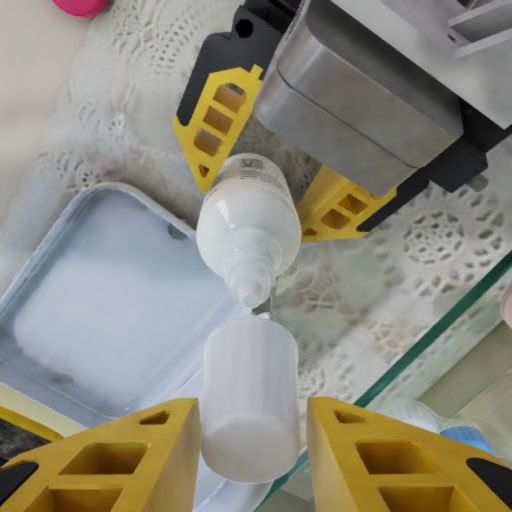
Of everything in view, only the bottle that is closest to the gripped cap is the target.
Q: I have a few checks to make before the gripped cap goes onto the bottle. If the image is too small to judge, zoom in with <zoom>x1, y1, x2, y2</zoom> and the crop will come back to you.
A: <zoom>100, 260, 330, 490</zoom>
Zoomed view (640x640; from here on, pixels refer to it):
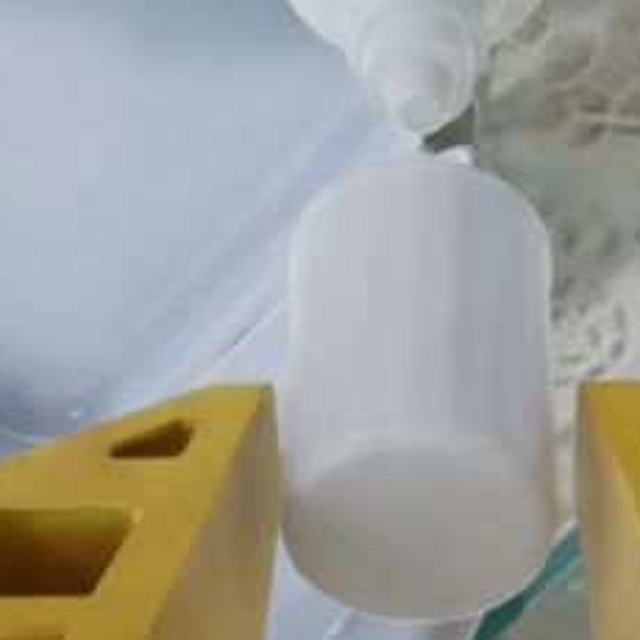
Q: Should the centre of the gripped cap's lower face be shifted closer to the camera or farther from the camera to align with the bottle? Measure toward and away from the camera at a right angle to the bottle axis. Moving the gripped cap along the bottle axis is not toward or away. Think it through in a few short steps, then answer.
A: Leading end at (420, 263), bottle at (419, 114)
Gap along the axis ≈ 22.1 mm
Pushed straight on, it lands at (419, 136)
Its miss has a component of 22.2 px farther from the camera
Scale that way ≈ 7.62 px/mm
Offset = 22.2 / 7.62 = 2.9 mm
Final answer: closer
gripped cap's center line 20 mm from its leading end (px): (419, 426)
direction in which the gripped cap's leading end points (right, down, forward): [-0.01, -0.43, 0.90]
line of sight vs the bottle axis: 32 degrees
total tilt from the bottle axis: 0 degrees
